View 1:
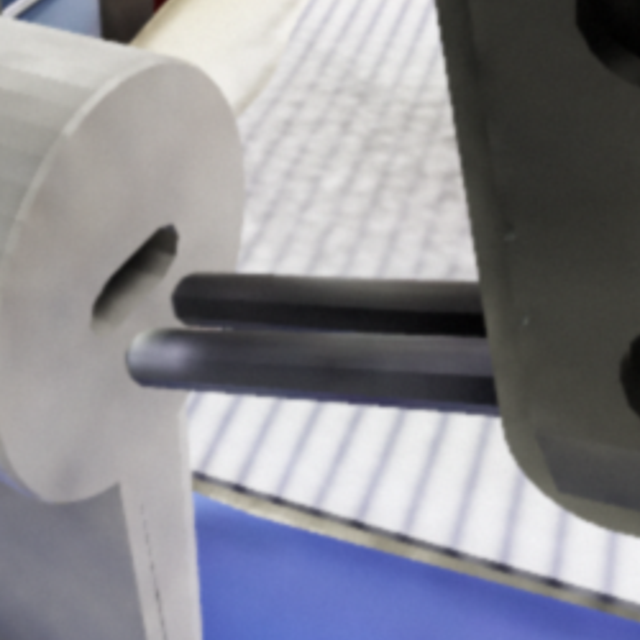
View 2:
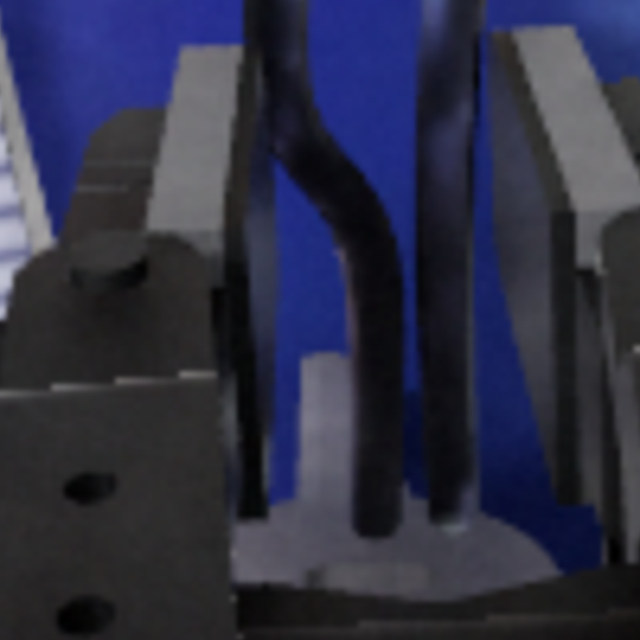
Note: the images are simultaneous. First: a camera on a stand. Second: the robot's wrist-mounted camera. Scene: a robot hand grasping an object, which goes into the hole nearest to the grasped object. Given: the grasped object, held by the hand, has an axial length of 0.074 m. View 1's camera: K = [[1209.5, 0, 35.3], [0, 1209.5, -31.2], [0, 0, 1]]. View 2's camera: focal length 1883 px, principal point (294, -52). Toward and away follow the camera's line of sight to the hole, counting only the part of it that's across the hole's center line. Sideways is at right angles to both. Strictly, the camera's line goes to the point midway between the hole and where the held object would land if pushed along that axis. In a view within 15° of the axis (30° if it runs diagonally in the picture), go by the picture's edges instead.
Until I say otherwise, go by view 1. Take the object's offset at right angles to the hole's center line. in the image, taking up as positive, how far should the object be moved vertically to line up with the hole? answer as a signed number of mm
+2.9 mm

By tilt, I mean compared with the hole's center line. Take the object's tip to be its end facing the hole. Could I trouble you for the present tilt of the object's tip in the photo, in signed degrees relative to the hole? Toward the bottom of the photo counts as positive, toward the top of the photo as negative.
+14°

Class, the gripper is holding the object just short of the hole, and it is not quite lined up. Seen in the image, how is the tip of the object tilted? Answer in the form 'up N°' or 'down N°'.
down 14°

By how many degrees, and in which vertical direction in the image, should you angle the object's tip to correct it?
14° up

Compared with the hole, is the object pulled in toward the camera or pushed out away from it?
Pulled in

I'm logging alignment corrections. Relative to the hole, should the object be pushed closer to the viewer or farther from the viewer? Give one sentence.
It should be pushed farther from the viewer.

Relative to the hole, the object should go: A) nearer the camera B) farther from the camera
B

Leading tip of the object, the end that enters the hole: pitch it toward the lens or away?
Toward the lens

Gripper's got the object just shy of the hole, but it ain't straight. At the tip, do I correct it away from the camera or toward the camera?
Toward

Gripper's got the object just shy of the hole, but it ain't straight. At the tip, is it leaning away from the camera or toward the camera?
Away
